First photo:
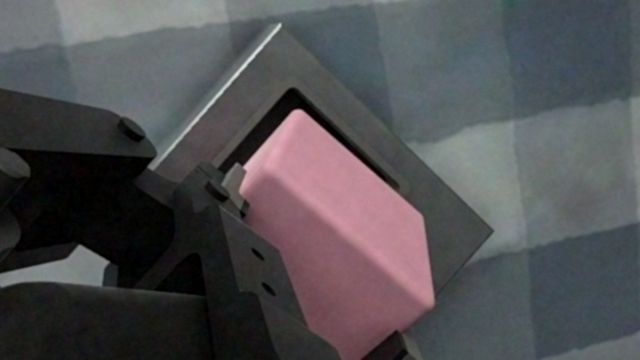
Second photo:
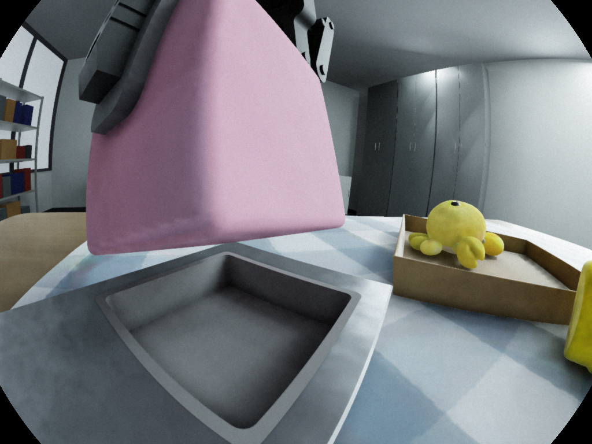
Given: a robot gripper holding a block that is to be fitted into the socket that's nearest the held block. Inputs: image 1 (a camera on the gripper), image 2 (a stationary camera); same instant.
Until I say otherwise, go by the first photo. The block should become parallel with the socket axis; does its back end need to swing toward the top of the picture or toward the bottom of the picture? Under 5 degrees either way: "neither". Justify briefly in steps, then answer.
Leading end at (307, 219)
30 mm back along its center line: (293, 267)
If it were straight, that would be at (333, 251)
The difference has a component of 16.2 px toward the bottom of the picture
At about 3.8 px/mm, that's 16.2 / 3.8 = 4.3 mm
Its back end leans asin(4.3 / 30) = 8° that way, so its leading end points toward the top of the picture
Final answer: Up
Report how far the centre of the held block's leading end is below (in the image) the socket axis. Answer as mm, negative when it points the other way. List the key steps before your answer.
Leading end at (307, 219), socket at (296, 197)
Gap along the axis ≈ 16.6 mm
Pushed straight in, it lands at (296, 205)
Its miss has a component of 8.1 px toward the bottom of the picture
Scale that way ≈ 3.04 px/mm
Offset = 8.1 / 3.04 = 2.7 mm
Final answer: 2.7
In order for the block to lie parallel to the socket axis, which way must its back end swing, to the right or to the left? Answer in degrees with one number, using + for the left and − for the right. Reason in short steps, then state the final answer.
Leading end at (307, 219)
30 mm back along its center line: (293, 267)
If it were straight, that would be at (333, 251)
The difference has a component of 38.2 px to the left
At about 3.91 px/mm, that's 38.2 / 3.91 = 9.8 mm
Its back end leans asin(9.8 / 30) = 19° that way, so its leading end points to the right
Final answer: -19
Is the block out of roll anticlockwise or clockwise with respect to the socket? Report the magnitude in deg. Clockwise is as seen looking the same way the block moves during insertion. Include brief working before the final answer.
Across its leading end, its midline runs from (244, 166) to (368, 270)
Matched to the socket, that would run from (246, 163) to (366, 272)
So it's rolled about 3° anticlockwise
Final answer: 3 degrees anticlockwise
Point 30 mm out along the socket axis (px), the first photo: (318, 222)
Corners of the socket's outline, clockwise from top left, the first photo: (292, 83), (403, 187), (301, 302), (182, 207)
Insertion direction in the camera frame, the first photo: [-0.23, -0.21, 0.95]
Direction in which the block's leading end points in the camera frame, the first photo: [0.10, -0.35, 0.93]
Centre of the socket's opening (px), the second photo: (229, 304)
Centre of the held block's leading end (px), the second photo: (217, 242)
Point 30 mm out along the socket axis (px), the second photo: (230, 184)
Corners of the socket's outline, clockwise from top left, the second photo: (103, 297), (227, 253), (353, 295), (246, 434)
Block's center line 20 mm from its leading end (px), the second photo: (210, 160)
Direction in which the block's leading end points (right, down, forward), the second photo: [0.13, 0.99, -0.07]
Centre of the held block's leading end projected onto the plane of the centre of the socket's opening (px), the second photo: (219, 303)
